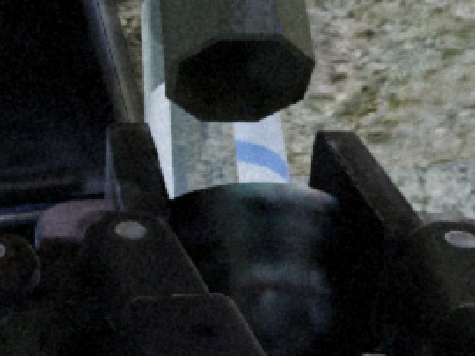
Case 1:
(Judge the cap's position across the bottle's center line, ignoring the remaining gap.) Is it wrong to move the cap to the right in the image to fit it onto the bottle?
No
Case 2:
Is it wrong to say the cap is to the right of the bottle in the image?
Yes
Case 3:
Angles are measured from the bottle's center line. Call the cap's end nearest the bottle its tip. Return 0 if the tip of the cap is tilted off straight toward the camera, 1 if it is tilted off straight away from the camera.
0
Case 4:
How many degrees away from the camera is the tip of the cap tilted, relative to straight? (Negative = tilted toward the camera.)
-8°
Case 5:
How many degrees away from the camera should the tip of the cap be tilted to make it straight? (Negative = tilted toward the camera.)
8°
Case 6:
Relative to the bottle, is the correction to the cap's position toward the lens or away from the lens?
Toward the lens
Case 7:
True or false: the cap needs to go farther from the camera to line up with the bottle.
False
